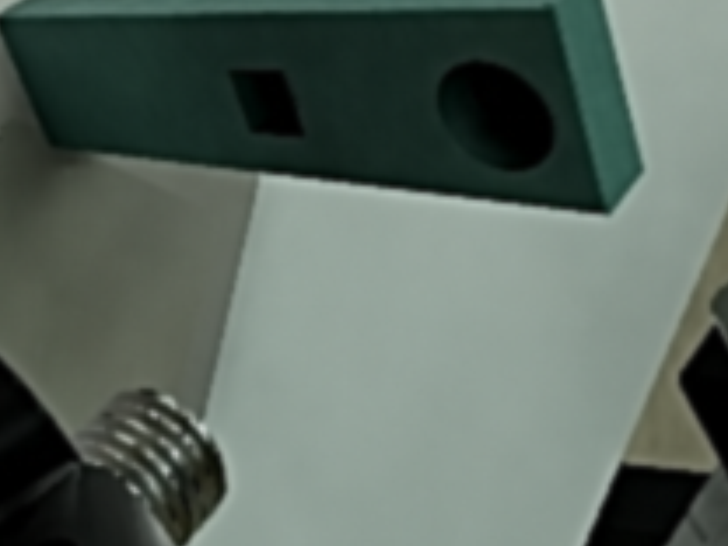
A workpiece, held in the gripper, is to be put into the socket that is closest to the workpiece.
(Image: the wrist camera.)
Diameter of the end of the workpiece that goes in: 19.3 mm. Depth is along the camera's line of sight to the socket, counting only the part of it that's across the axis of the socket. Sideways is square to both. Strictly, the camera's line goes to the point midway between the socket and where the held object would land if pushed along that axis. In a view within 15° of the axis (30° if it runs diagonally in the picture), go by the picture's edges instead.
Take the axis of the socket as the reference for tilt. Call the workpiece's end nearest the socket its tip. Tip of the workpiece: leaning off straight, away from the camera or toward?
Away
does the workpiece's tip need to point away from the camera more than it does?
no
